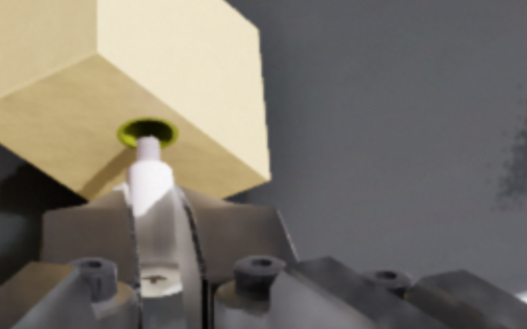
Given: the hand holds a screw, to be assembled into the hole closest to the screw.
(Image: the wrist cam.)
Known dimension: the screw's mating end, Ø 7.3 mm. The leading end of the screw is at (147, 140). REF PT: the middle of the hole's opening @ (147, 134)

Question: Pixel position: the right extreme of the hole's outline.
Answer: (173, 133)
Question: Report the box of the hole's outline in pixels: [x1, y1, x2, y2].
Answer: [121, 119, 173, 148]
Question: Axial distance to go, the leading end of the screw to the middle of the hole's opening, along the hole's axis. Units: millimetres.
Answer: 0.6 mm
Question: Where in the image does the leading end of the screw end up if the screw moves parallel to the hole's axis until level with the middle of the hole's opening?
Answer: (147, 136)
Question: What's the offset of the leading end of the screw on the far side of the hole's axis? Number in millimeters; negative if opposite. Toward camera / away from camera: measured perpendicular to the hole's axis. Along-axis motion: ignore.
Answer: 0.7
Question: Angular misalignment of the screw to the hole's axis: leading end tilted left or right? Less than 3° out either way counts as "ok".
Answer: ok
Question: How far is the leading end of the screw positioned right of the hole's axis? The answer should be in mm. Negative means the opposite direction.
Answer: -0.1
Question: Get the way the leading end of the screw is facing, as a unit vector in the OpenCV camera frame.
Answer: [-0.01, -0.81, 0.58]
